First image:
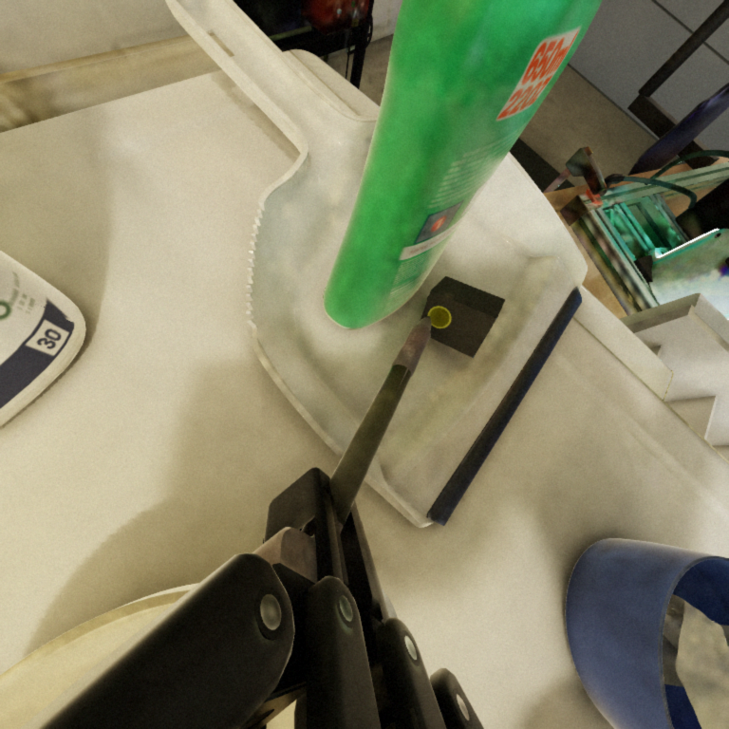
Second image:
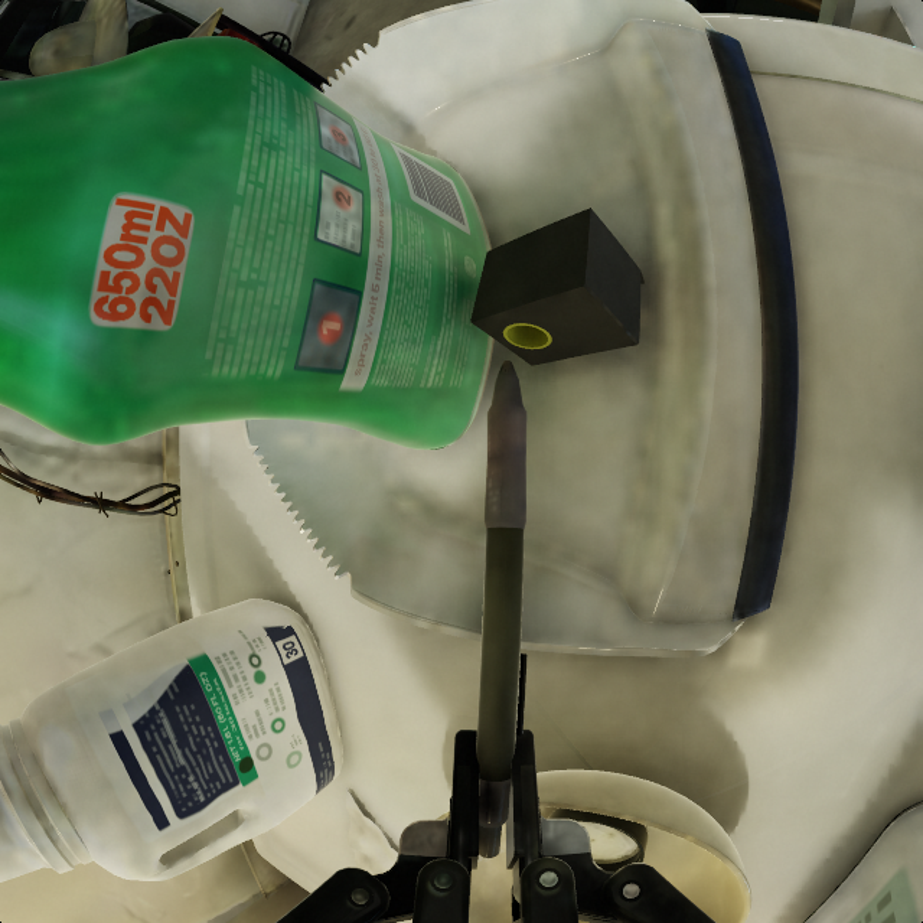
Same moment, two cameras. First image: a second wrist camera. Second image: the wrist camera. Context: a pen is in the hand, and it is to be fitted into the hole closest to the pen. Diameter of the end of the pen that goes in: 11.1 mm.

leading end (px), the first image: (428, 317)
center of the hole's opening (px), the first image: (439, 317)
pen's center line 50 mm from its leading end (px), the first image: (399, 375)
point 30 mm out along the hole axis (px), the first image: (420, 340)
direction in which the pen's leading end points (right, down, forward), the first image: [0.42, -0.64, 0.64]
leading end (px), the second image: (507, 362)
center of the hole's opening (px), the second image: (527, 336)
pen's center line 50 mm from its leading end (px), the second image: (505, 537)
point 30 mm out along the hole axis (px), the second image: (510, 431)
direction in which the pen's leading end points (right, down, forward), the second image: [0.04, -0.97, 0.25]
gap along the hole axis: 9 mm
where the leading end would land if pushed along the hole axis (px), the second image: (512, 337)
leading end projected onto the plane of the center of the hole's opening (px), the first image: (433, 312)
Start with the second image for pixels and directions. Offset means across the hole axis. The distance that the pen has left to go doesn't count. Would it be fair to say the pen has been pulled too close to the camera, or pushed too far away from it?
pushed
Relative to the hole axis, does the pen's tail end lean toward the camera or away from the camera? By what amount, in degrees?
toward, 1°
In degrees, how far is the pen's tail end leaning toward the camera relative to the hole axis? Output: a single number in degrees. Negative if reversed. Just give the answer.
+1
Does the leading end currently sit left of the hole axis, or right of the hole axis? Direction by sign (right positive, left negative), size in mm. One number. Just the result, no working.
-4
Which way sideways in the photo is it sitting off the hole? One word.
left
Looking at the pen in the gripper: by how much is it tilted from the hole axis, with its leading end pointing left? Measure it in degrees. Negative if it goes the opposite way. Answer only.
+9
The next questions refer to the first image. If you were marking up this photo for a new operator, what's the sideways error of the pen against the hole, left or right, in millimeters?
Left, 4 mm
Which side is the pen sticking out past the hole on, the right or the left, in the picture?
left
